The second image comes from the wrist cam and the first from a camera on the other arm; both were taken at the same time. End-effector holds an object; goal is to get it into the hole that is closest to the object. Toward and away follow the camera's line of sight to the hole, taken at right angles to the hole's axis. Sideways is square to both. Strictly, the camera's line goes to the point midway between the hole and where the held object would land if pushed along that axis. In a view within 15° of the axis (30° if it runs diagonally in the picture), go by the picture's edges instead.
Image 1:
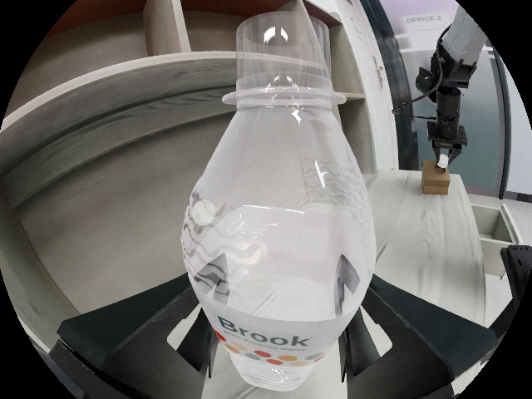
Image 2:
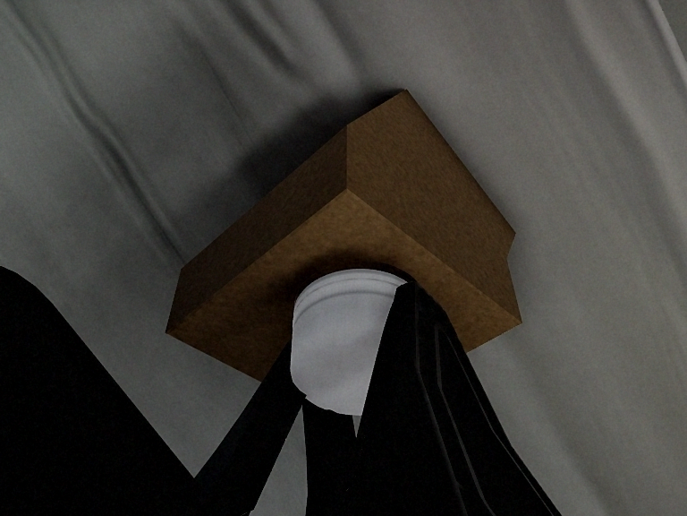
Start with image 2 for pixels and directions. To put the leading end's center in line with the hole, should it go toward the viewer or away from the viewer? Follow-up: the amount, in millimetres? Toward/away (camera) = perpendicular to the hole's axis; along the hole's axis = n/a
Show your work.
Image 2: leading end at [359, 313], hole at [359, 306]
Image 1: leading end at [442, 163], hole at [439, 169]
Let g be the gap along the axis, d the offset away from image 2's camera, and s the offset to the right in image 2
s ≈ -0.3 mm
In image 2 it looks 1.7 mm out along the axis: 0.76 g + 0.65 d = 1.7
In image 1 it looks 16.1 mm out along the axis: 0.72 g - 0.63 d - 0.3 s = 16.1
Solving: g = 12.1 mm, d = -11.6 mm
=> away, 11.6 mm

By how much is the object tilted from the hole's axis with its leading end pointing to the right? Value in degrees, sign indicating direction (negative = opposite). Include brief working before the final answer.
Leading end at [359, 313]
20 mm back along its center line: [360, 381]
If it were straight, that would be at [360, 381]
The difference has a component of 0.6 px to the right
At about 4.41 px/mm, that's 0.6 / 4.41 = 0.1 mm
Its tail end leans asin(0.1 / 20) = 0° that way
=> 0
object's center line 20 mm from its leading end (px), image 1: [443, 158]
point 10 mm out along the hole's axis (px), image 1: [440, 166]
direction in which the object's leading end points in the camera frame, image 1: [0.49, 0.58, 0.65]
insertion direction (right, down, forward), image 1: [0.49, 0.58, 0.65]
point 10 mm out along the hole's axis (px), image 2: [360, 335]
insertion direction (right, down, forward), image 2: [0.00, -0.71, 0.70]
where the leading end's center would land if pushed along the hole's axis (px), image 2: [358, 277]
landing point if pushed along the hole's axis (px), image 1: [441, 166]
